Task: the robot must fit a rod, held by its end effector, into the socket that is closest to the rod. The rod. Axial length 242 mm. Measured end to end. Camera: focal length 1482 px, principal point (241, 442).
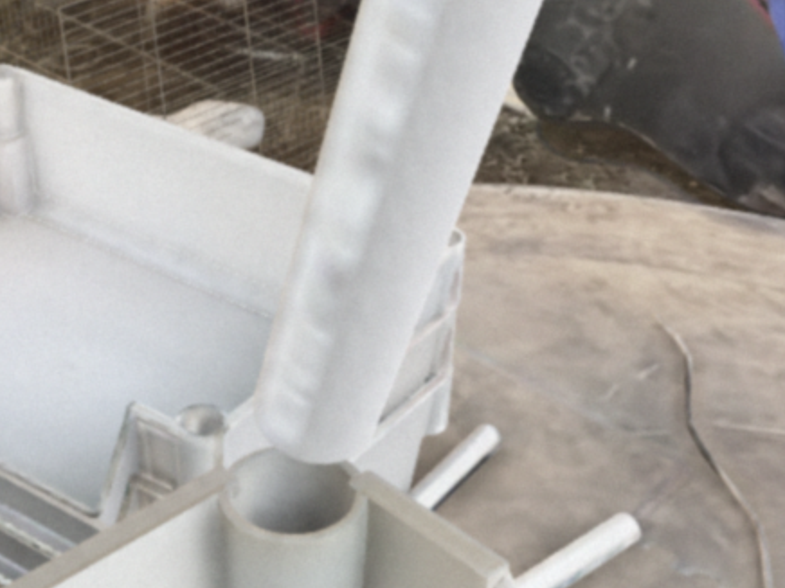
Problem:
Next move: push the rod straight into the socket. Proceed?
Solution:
No. Swing the rod's top 11 degrees left and 15 degrees away from the camera, pivoting on its lower end. Move the rod 2.3 mm left and 1.8 mm away from the camera. Then push it straight in.
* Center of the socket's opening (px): (292, 491)
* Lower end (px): (313, 414)
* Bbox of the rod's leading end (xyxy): [251, 365, 374, 465]
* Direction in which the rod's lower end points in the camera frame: [-0.16, 0.58, 0.80]
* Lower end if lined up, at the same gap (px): (293, 404)
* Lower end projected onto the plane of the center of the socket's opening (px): (312, 501)
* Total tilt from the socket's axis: 18 degrees
